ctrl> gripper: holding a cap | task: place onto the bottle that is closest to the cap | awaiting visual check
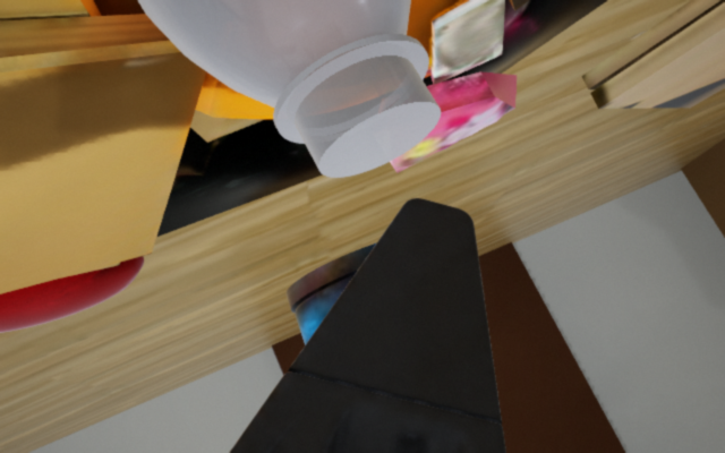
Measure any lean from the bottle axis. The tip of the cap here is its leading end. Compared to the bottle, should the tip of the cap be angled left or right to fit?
Left.
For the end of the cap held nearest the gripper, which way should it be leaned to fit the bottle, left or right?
right
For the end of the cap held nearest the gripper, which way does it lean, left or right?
left
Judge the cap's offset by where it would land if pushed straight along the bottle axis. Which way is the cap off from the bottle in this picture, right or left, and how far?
Left, 12.0 mm
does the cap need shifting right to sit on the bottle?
yes
